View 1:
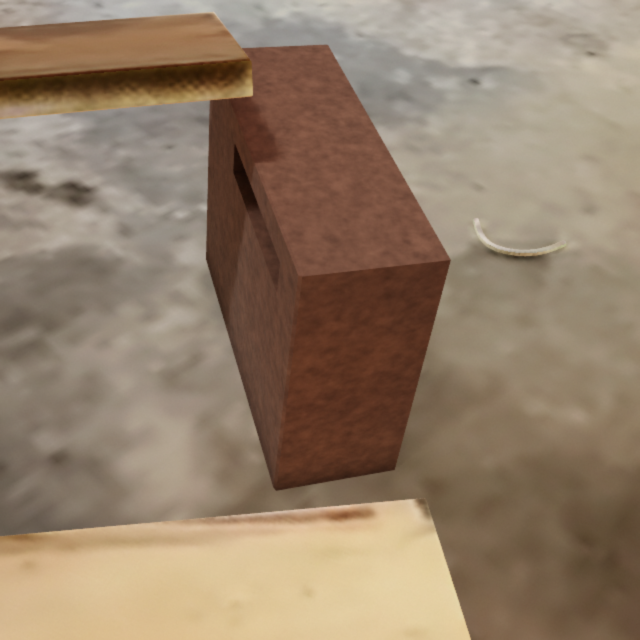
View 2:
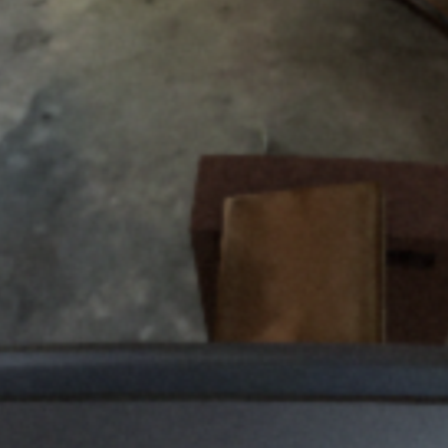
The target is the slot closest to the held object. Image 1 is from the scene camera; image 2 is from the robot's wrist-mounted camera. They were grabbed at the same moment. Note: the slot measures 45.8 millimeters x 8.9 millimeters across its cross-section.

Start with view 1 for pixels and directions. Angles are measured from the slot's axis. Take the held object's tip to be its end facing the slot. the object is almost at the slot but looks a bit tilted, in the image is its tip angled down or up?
its tip is angled up.
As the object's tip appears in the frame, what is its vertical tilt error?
Tip tilted up
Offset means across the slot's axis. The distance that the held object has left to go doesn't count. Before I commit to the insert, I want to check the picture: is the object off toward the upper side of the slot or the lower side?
It's off toward the upper side in the picture.
